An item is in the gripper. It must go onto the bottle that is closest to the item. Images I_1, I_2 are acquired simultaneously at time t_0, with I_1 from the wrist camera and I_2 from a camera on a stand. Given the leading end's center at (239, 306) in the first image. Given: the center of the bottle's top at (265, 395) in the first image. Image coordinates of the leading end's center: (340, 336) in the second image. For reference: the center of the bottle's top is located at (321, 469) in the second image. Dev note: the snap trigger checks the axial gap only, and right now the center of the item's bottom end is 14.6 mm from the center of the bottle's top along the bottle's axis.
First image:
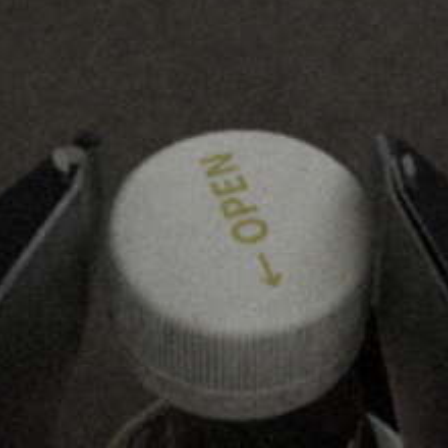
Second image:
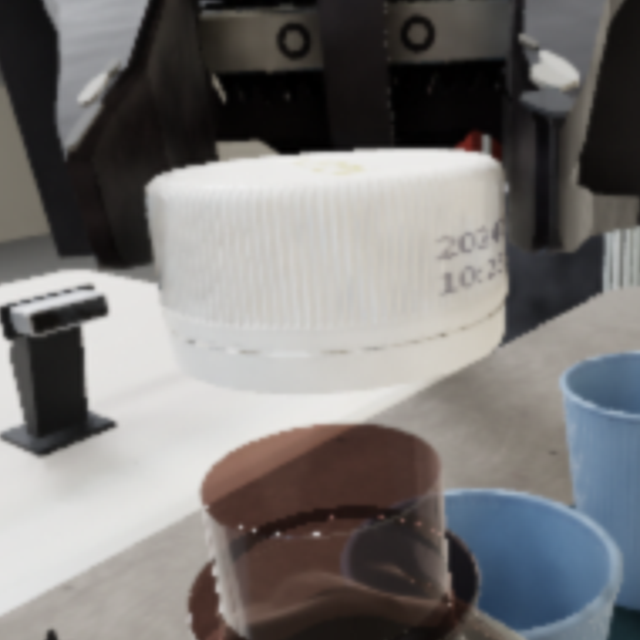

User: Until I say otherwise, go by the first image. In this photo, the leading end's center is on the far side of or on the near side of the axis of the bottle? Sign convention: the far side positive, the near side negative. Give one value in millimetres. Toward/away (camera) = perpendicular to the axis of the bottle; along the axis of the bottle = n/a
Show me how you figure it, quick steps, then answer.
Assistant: The first image: leading end at (239, 306), bottle at (265, 395)
The second image: leading end at (340, 336), bottle at (321, 469)
Let g be the gap along the axis, d the offset away from the first image's camera, and s the offset to the right in the first image
s ≈ -3.4 mm
In the first image it looks 9.7 mm out along the axis: 0.55 g + 0.83 d + 0.02 s = 9.7
In the second image it looks 12.0 mm out along the axis: 0.9 g - 0.44 d + 0.07 s = 12.0
Solving: g = 14.6 mm, d = 2.1 mm
Final answer: +2.1

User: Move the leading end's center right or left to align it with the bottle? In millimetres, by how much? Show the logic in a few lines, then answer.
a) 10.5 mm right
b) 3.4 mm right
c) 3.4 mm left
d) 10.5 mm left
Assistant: Leading end at (239, 306), bottle at (265, 395)
Gap along the axis ≈ 14.6 mm
Pushed straight on, it lands at (239, 380)
Its miss has a component of 26.9 px left
Scale that way ≈ 7.99 px/mm
Offset = 26.9 / 7.99 = 3.4 mm
Final answer: b
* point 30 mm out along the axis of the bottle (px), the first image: (271, 232)
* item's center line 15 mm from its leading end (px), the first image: (240, 219)
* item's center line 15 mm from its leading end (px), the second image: (325, 166)
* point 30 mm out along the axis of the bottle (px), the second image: (288, 162)
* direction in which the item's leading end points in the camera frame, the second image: [0.05, 0.93, 0.37]
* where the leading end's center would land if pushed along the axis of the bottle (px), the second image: (353, 477)
